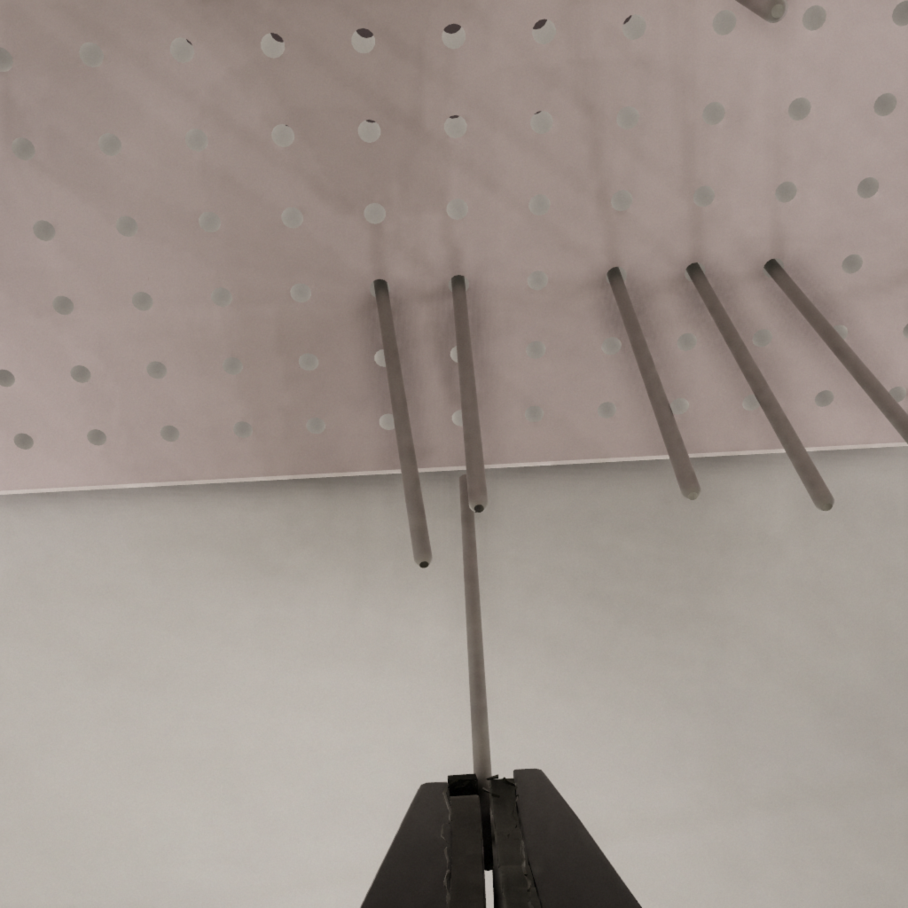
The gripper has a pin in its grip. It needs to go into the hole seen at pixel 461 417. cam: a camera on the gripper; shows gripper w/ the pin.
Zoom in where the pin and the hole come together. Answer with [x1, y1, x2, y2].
[270, 310, 610, 650]
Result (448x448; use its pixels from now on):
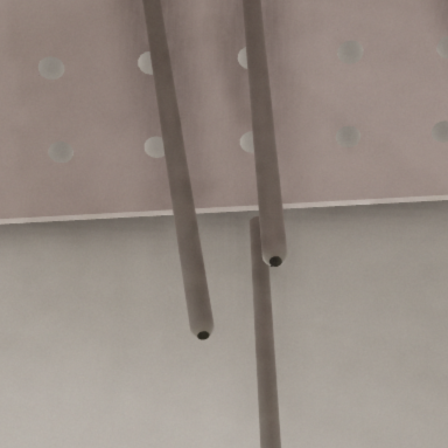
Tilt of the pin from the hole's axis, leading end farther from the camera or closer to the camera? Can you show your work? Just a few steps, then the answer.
If it were straight, the pin would be seen about 35° from end-on
It's seen about 38° from end-on
Its tail end leans 38 - 35 = 3° farther from the camera, so its leading end points closer to the camera
Answer: closer
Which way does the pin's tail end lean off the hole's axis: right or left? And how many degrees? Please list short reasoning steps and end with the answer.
Leading end at [257, 219]
30 mm back along its center line: [270, 445]
If it were straight, that would be at [274, 431]
The difference has a component of 4.5 px left
At about 12.37 px/mm, that's 4.5 / 12.37 = 0.4 mm
Its tail end leans asin(0.4 / 30) = 1° that way, so its leading end points right
Answer: left, 1°
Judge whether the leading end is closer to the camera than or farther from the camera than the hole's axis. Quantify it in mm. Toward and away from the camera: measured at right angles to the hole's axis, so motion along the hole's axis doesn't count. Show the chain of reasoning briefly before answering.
Leading end at [257, 219], hole at [252, 141]
Gap along the axis ≈ 8.7 mm
Pushed straight in, it lands at [253, 172]
Its miss has a component of 30.6 px farther from the camera
Scale that way ≈ 8.18 px/mm
Offset = 30.6 / 8.18 = 3.7 mm
Answer: farther, 3.7 mm
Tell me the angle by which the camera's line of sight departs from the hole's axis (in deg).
31°
